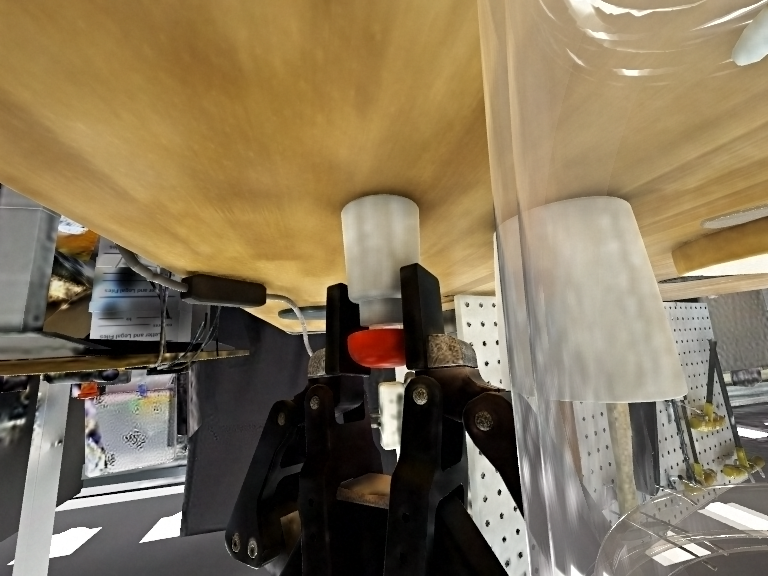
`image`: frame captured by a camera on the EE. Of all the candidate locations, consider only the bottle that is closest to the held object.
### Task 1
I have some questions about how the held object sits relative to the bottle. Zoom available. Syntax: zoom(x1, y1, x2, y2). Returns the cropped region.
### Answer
zoom(330, 280, 440, 390)
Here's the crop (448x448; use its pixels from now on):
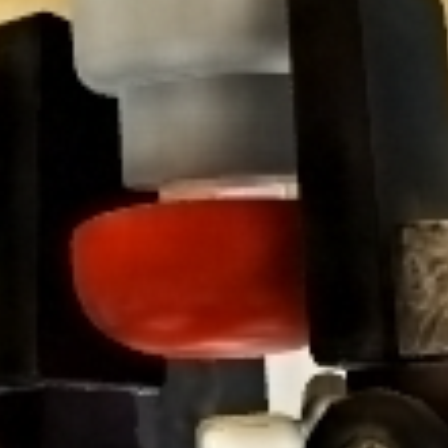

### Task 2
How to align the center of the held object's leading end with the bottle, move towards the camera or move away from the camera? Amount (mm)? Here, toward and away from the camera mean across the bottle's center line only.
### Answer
Can't tell exactly from this view: somewhere between 11 mm towards and 19 mm away. I'd look again from closer, or from another side.

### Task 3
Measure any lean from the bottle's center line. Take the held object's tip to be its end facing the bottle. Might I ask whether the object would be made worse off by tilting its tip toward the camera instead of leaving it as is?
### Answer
No

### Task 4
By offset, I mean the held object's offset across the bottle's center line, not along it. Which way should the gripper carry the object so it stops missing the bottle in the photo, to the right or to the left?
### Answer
It should carry it to the right.

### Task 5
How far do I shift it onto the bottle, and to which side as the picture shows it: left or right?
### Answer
1 mm to the right
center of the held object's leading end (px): (224, 228)
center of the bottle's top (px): (229, 183)
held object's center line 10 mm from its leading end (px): (227, 332)
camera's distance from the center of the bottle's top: 12.7 cm
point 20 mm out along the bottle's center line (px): (241, 384)
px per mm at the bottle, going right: 9.7
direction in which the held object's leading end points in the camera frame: [-0.04, -0.94, 0.34]
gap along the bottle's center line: 5 mm
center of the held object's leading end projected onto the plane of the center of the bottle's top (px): (221, 181)
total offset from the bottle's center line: 5 mm
